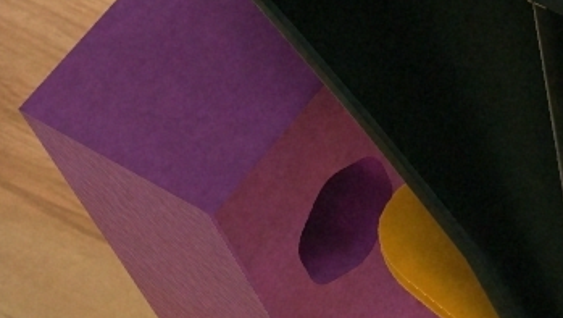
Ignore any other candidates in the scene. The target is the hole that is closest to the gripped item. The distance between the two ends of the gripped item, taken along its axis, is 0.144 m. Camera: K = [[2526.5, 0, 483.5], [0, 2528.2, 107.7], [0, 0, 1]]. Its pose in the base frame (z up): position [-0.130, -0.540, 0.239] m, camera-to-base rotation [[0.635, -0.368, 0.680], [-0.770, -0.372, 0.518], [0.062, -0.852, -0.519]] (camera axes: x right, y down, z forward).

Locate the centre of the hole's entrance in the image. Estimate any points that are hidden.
(346, 220)
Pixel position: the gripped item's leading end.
(396, 199)
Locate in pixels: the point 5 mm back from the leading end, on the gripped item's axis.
(425, 221)
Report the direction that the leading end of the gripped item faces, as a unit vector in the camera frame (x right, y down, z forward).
[-0.75, -0.57, 0.33]
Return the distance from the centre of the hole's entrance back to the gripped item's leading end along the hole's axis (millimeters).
12.2
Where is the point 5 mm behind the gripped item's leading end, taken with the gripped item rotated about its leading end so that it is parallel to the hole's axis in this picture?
(425, 214)
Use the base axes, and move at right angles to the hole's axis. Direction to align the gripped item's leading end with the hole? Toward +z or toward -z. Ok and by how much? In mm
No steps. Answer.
11.3 mm -z
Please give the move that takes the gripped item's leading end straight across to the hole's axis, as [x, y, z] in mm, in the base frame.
[4.4, 0.0, -11.3]
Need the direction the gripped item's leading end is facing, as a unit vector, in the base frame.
[-0.04, 0.96, 0.27]
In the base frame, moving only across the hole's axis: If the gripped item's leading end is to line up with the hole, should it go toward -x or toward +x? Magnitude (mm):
4.4 mm +x
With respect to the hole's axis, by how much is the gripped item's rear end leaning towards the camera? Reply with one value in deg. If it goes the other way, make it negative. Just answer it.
-12
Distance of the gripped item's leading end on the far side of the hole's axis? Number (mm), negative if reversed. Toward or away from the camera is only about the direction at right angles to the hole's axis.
-10.8
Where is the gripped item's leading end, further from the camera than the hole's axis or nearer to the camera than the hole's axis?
nearer
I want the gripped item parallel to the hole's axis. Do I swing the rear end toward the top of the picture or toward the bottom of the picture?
up
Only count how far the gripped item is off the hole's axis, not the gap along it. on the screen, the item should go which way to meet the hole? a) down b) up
a
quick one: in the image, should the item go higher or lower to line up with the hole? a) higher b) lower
b
